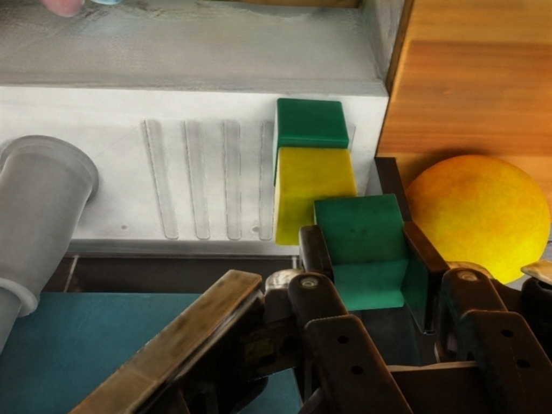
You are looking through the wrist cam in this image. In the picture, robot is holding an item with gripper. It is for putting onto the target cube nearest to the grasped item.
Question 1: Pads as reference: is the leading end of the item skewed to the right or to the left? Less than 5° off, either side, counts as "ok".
ok
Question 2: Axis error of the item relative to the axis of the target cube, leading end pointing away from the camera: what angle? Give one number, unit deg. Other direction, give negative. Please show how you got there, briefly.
If it were straight, the item would be seen about 50° from end-on
It's seen about 50° from end-on
Its back end leans 50 - 50 = 0°
Answer: 0
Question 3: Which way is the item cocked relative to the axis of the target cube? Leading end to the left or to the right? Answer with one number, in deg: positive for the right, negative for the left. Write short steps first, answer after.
Leading end at [352, 222]
20 mm back along its center line: [361, 265]
If it were straight, that would be at [359, 265]
The difference has a component of 1.1 px to the right
At about 2.87 px/mm, that's 1.1 / 2.87 = 0.4 mm
Its back end leans asin(0.4 / 20) = 1° that way, so its leading end points to the left
Answer: -1
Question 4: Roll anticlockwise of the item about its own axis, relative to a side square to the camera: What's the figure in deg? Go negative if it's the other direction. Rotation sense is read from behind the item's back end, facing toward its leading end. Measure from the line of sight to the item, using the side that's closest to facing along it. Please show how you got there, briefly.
Across its leading end, its midline runs from [314, 225] to [391, 219]
Square to the camera, that would run from [314, 229] to [391, 215]
So it's rolled about 9° clockwise
Answer: -9
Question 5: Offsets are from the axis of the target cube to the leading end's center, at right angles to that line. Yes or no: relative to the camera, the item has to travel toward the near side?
No
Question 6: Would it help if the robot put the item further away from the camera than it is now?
Yes
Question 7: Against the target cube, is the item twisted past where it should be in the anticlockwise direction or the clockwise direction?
anticlockwise
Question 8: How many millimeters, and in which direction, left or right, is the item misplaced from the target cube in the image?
14.5 mm, right
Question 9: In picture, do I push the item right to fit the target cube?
No
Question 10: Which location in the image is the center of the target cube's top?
[314, 224]
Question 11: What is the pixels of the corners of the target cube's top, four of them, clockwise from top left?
[279, 196], [358, 198], [345, 248], [275, 246]
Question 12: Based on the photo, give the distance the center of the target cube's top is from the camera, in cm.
18.7 cm
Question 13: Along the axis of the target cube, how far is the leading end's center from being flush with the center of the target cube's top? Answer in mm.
2.6 mm
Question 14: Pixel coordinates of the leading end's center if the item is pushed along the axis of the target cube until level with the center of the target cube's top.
[351, 217]
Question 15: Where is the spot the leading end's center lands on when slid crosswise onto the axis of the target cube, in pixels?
[315, 229]
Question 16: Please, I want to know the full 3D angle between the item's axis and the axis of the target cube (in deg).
1
